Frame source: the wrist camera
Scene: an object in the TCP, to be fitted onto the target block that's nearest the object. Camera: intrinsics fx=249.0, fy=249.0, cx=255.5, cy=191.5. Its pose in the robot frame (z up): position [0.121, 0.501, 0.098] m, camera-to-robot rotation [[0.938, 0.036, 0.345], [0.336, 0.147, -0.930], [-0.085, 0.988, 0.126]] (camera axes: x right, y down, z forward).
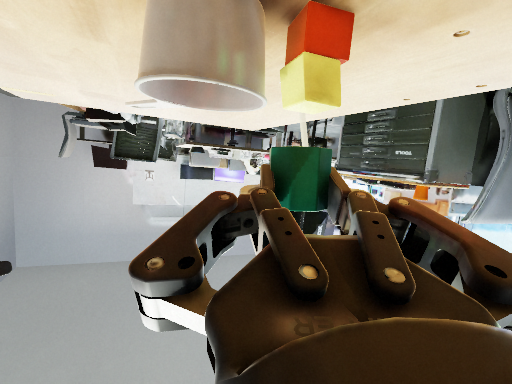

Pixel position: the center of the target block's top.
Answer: (310, 108)

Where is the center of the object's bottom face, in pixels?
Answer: (299, 148)

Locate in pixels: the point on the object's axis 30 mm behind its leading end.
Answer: (297, 195)

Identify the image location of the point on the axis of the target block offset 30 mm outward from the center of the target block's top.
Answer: (305, 151)

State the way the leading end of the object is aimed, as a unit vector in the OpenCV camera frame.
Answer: [0.03, -0.99, -0.10]

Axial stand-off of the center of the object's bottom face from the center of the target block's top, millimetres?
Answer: 29.5 mm

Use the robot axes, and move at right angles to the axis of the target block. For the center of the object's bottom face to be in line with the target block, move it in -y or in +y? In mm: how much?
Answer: -y, 17.2 mm

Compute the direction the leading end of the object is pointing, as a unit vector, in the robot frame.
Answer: [-0.04, -0.04, -1.00]

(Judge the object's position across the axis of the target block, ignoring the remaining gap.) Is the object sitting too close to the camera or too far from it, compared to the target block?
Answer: Too close

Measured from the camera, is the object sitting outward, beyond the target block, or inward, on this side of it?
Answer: Inward

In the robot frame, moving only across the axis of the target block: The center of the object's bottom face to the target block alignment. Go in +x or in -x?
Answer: +x

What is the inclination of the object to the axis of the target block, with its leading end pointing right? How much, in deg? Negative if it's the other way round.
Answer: -3.2

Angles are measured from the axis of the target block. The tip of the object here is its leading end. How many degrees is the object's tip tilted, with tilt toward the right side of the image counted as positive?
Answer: -3.2°

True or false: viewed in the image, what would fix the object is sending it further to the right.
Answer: True

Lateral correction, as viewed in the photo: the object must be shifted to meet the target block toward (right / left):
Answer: Right

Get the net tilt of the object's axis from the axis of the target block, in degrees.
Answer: 3.3°
